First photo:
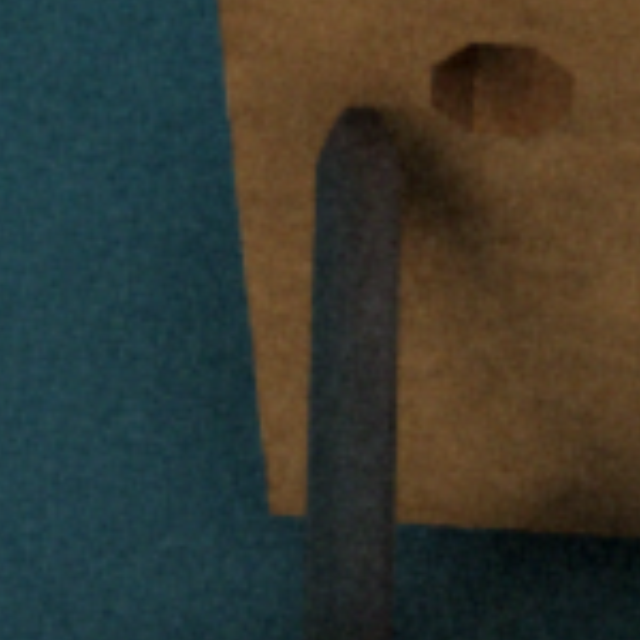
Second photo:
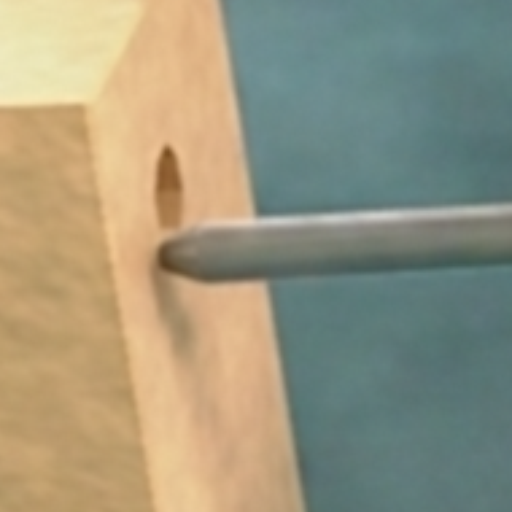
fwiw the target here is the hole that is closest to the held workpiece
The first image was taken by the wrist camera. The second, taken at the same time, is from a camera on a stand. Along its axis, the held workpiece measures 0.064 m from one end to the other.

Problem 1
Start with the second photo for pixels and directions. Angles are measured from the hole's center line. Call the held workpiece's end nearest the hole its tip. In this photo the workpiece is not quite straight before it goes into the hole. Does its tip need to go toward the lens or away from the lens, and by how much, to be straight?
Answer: Away from the lens, 3.0°

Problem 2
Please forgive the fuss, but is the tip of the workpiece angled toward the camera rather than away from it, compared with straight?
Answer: Yes

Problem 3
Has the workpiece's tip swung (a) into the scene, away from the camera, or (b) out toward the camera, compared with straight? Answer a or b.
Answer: b

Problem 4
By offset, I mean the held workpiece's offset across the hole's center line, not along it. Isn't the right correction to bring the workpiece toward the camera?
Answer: No

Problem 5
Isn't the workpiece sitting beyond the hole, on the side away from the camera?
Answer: No

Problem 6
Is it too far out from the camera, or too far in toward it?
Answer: Too far in toward the camera, 6.6 mm.

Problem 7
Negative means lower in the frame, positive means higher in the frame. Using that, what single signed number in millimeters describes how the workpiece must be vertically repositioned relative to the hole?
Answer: +5.3 mm
